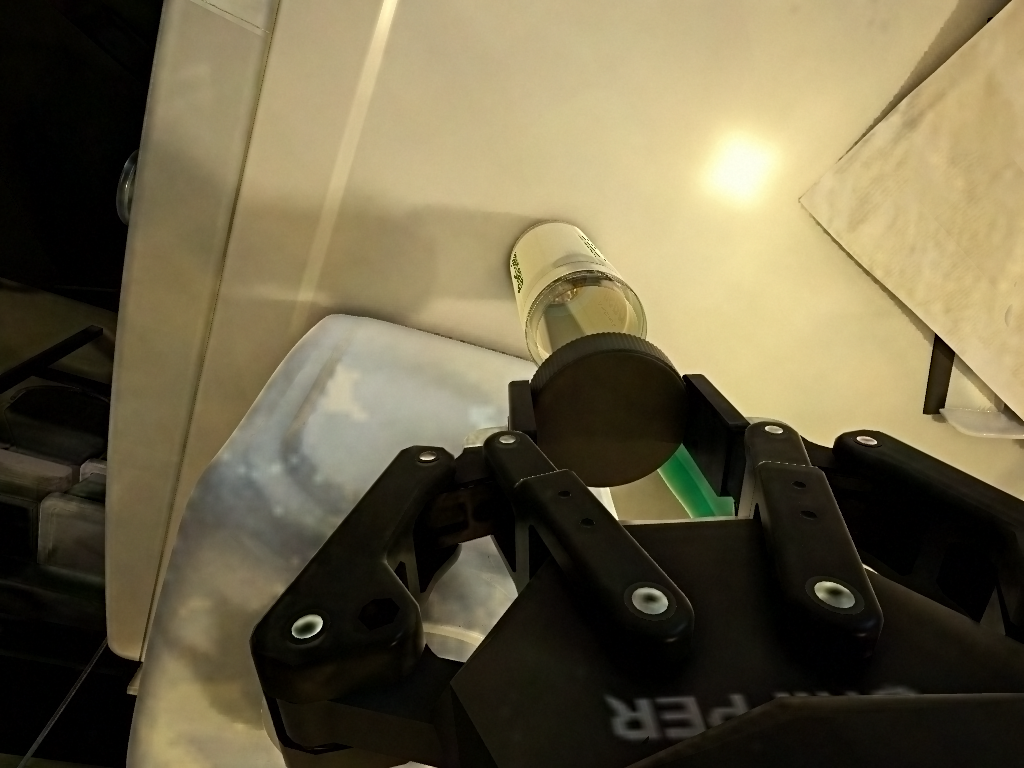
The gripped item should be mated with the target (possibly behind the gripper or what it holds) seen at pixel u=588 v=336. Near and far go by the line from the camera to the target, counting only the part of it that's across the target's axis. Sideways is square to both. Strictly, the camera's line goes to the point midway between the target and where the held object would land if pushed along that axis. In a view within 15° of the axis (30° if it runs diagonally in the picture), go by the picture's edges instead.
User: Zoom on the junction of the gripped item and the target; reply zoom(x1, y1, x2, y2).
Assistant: zoom(420, 230, 700, 510)
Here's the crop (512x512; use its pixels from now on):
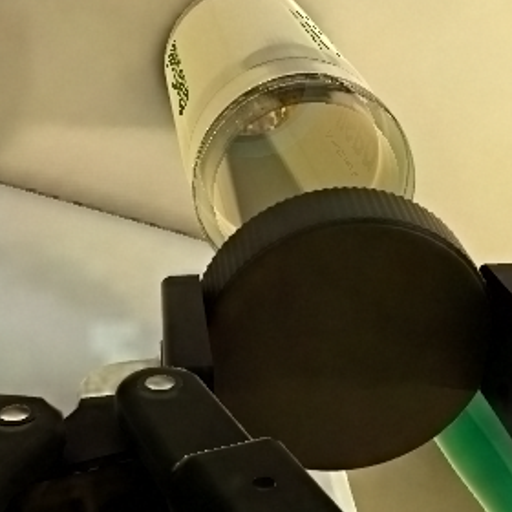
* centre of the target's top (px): [307, 194]
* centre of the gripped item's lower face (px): [333, 317]
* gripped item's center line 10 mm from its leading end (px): [344, 346]
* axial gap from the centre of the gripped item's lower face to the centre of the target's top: 31 mm
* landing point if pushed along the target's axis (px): [301, 243]
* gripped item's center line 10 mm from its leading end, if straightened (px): [345, 346]
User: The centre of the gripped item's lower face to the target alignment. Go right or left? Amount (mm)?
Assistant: right, 5 mm
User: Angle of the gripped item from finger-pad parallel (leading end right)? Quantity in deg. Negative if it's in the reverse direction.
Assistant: -2
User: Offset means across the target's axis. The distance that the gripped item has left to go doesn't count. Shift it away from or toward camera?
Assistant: Toward
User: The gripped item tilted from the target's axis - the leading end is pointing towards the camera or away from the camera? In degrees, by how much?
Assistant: 0°
